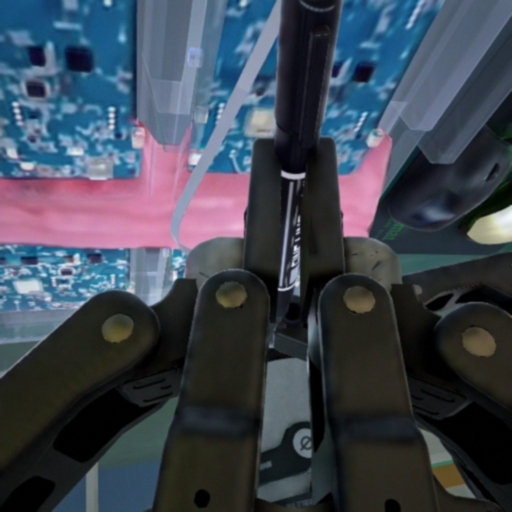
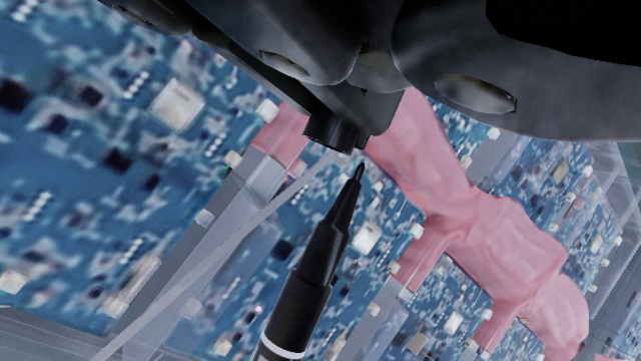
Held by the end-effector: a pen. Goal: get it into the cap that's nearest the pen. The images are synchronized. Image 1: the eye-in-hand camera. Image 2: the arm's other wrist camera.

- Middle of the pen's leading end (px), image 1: [276, 323]
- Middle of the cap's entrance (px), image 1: [292, 311]
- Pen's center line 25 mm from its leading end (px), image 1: [279, 296]
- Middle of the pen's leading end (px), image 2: [363, 162]
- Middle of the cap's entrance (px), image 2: [326, 145]
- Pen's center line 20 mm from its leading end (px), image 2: [324, 250]
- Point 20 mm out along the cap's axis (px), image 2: [287, 234]
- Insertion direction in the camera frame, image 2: [0.40, -0.92, -0.02]
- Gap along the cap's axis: 0.2 mm
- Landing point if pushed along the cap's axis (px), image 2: [363, 161]
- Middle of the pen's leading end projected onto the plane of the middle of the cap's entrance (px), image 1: [276, 323]

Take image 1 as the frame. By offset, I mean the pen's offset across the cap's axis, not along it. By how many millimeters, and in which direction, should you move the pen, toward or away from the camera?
6.2 mm away from the camera

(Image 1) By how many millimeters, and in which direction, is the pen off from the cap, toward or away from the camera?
6.2 mm toward the camera

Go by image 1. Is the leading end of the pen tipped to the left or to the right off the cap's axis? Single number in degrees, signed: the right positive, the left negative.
-1
